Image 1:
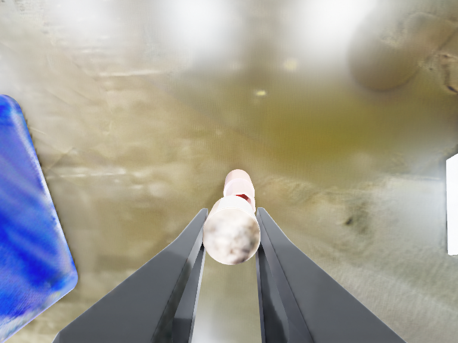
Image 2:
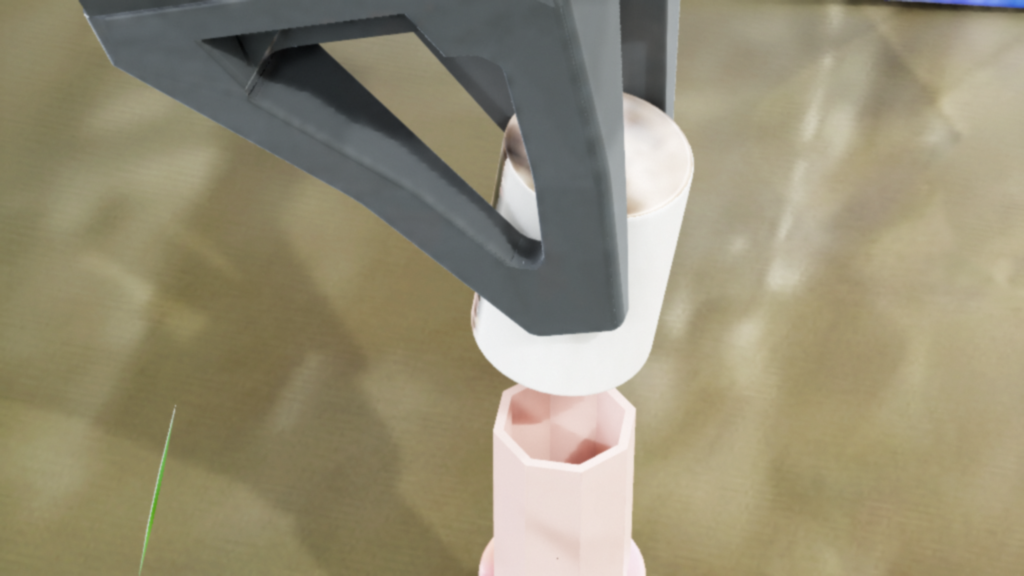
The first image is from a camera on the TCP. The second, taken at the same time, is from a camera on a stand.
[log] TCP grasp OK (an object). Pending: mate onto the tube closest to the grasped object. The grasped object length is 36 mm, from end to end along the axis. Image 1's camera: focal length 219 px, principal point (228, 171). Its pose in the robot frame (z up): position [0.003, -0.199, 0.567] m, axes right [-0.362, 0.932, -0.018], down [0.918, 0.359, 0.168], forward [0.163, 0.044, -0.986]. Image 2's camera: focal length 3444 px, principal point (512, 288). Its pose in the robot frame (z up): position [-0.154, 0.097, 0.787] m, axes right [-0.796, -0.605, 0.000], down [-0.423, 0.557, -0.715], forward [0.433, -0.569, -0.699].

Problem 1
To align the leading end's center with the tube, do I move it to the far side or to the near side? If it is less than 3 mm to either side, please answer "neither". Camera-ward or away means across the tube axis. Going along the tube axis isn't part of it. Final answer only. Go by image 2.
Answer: near side
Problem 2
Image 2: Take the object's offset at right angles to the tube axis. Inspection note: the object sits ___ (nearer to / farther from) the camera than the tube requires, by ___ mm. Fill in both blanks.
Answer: Farther from, 5.7 mm
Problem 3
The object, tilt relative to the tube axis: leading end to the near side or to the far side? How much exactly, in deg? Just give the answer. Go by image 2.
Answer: far side, 1°
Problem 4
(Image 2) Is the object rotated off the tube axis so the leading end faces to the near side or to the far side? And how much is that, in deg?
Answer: far side, 1°
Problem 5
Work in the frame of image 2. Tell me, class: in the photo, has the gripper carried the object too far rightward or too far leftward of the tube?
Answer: It has carried it too far leftward.
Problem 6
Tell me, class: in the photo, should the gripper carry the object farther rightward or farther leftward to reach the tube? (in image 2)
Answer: It should carry it farther rightward.
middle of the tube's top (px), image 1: (240, 206)
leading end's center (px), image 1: (232, 216)
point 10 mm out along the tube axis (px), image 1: (240, 212)
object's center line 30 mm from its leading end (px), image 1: (231, 232)
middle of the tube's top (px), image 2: (564, 420)
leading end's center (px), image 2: (561, 330)
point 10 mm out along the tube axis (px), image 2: (565, 371)
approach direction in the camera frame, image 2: [0.00, 0.72, 0.70]
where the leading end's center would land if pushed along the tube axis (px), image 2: (560, 391)
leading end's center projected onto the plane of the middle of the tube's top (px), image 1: (232, 209)
